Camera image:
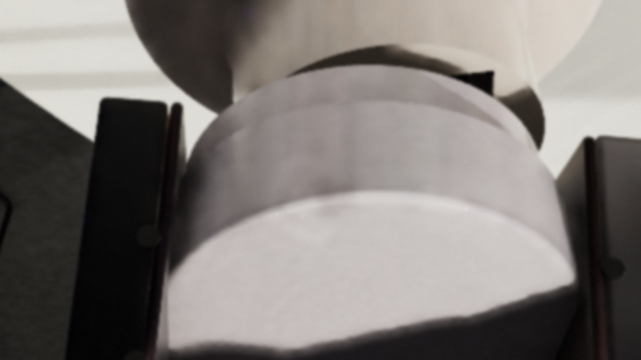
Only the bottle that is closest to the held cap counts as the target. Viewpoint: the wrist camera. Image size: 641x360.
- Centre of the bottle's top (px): (390, 147)
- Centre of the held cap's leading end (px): (362, 190)
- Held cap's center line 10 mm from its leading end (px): (366, 271)
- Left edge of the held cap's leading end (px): (187, 204)
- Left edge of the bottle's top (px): (235, 165)
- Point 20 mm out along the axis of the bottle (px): (412, 320)
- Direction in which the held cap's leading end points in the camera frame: [-0.01, -0.73, 0.68]
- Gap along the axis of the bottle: 4 mm
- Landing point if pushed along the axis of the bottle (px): (359, 161)
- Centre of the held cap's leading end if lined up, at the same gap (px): (394, 176)
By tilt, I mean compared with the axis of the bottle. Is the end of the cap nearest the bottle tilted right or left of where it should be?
right
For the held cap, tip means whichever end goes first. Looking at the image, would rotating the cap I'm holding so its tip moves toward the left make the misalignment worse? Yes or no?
No
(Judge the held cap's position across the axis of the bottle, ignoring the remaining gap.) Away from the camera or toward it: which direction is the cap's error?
Away from the camera.
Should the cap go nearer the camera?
Yes
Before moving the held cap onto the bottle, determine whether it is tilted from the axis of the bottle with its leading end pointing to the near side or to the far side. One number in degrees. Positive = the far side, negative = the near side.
4
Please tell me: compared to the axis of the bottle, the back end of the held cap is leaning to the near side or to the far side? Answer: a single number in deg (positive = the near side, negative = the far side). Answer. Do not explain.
4
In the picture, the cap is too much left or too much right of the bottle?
Too much left
